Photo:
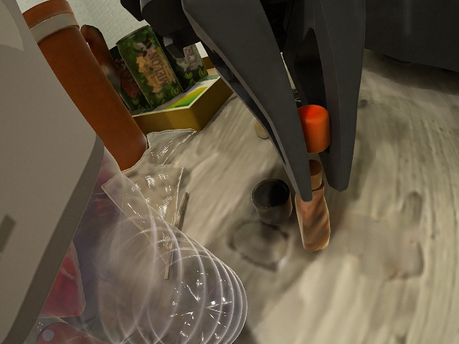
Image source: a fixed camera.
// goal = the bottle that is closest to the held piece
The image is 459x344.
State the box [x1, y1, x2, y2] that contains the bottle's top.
[299, 159, 321, 176]

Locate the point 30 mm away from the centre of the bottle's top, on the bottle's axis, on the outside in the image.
(304, 102)

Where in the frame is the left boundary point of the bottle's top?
(299, 167)

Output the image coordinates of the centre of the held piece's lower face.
(313, 143)

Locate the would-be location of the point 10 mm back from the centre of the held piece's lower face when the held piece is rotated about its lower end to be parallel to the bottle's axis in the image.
(311, 121)

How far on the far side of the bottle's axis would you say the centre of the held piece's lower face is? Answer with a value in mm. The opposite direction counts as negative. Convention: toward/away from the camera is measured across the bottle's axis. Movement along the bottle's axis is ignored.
1

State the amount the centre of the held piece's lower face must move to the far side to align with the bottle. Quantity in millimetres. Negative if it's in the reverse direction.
-1

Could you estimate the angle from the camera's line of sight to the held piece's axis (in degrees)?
52°

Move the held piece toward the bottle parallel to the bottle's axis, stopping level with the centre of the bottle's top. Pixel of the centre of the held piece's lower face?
(314, 166)

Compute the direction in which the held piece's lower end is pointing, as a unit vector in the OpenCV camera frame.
[0.31, 0.69, 0.65]

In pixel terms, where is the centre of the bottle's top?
(310, 167)

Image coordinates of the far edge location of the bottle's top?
(310, 159)

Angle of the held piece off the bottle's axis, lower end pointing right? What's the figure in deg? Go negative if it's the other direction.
0

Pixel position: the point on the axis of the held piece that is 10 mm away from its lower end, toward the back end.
(311, 120)

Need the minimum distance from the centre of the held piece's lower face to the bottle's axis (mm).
2 mm
